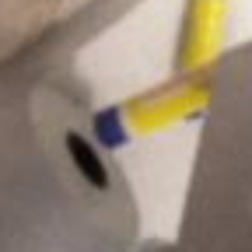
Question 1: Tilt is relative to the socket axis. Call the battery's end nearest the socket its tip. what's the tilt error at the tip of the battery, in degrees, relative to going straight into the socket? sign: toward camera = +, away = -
-10.4°

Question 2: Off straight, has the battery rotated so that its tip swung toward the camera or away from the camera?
Away from the camera

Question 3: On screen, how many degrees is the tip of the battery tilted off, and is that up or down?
12.7°, up

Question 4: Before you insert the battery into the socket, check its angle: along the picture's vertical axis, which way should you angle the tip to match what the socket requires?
Down

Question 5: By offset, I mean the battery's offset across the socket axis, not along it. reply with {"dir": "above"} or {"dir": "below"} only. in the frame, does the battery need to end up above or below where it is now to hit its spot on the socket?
{"dir": "below"}

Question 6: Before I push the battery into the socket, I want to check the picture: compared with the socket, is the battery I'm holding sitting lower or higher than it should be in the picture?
higher

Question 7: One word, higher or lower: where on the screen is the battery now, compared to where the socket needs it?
higher
